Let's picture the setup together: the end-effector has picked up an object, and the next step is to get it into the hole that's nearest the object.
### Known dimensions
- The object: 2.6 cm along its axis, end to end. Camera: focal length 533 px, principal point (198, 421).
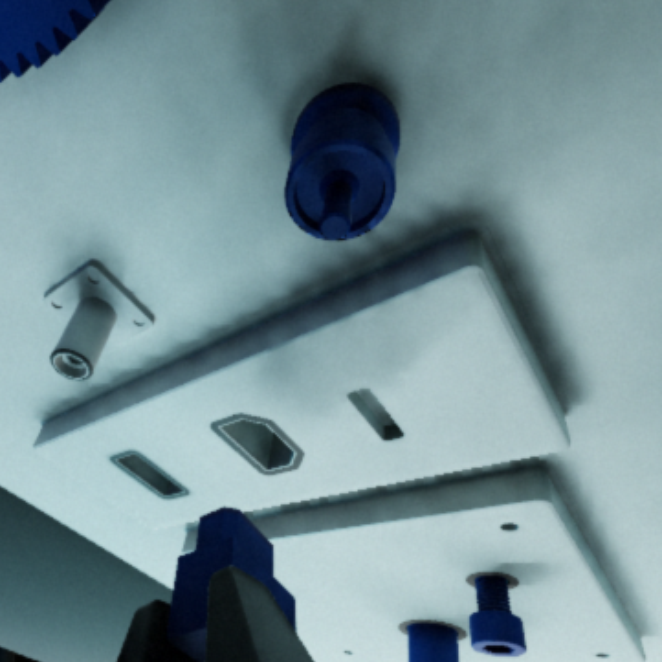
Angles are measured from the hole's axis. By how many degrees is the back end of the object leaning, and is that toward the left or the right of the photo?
6°, toward the right.
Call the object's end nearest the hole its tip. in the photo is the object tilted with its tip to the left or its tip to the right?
left
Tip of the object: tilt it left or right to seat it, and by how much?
Right by 6°
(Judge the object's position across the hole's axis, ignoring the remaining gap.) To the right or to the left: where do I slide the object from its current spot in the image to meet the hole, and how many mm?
To the right, 1.1 mm
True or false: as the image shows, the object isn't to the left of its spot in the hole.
False
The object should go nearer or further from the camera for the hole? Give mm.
Further, 1.5 mm.
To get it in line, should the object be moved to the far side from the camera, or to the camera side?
To the far side from the camera, 1.5 mm.
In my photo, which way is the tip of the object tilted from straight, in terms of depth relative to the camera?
Away from the camera
